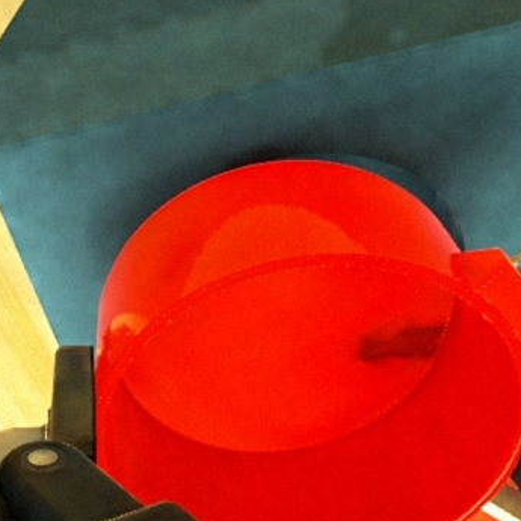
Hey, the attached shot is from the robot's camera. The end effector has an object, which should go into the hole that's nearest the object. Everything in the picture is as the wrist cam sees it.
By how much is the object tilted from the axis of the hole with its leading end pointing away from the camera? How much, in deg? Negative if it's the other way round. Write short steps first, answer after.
If it were straight, the object would be seen about 49° from end-on
It's seen about 37° from end-on
Its back end leans 49 - 37 = 12° towards the camera, so its leading end points away from the camera
Answer: +12
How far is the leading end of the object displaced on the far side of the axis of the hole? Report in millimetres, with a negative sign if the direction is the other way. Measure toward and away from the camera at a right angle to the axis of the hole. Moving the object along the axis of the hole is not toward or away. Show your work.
Leading end at (276, 319), hole at (285, 295)
Gap along the axis ≈ 14.1 mm
Pushed straight in, it lands at (264, 270)
Its miss has a component of 29.6 px towards the camera
Scale that way ≈ 3.24 px/mm
Offset = 29.6 / 3.24 = 9.1 mm
Answer: -9.1
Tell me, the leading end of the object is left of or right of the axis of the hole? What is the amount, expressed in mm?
3.0 mm left
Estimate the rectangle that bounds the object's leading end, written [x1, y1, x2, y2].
[99, 156, 458, 448]
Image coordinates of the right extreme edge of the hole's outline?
(465, 250)
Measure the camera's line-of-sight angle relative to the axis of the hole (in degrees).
47
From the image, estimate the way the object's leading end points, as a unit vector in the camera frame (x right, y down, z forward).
[0.02, -0.59, 0.81]
